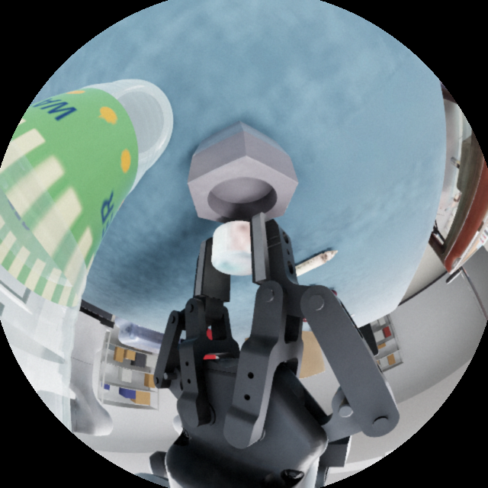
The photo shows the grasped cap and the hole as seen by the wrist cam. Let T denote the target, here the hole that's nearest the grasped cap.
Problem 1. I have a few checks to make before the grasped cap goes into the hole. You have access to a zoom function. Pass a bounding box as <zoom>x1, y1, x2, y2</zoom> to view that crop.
<zoom>180, 150, 320, 290</zoom>
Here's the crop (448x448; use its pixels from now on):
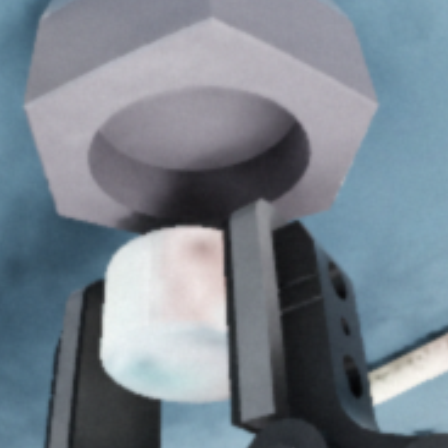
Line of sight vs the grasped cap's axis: 55°
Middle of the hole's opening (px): (200, 163)
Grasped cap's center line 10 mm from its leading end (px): (189, 322)
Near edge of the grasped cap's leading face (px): (188, 222)
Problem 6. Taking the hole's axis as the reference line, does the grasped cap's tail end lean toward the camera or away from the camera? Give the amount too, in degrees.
Toward, 10°
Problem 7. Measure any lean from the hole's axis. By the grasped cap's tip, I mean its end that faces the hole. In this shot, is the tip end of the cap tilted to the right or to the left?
It's tilted to the right.
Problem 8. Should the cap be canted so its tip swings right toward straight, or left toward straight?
Left
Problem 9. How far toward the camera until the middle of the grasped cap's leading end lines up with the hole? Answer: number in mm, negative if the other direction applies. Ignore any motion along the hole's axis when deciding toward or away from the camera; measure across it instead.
+23.8
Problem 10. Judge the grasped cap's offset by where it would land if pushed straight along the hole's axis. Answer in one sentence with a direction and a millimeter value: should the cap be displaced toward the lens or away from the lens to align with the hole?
It should be displaced 23.8 mm toward the lens.
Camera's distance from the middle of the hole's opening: 9.1 cm
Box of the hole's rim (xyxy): [87, 86, 310, 220]
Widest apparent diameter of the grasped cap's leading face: 167 px
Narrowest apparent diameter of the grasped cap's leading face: 96 px
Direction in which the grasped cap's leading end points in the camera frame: [0.01, -0.84, 0.54]
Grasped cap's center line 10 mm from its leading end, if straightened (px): (193, 326)
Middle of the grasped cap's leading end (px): (191, 277)
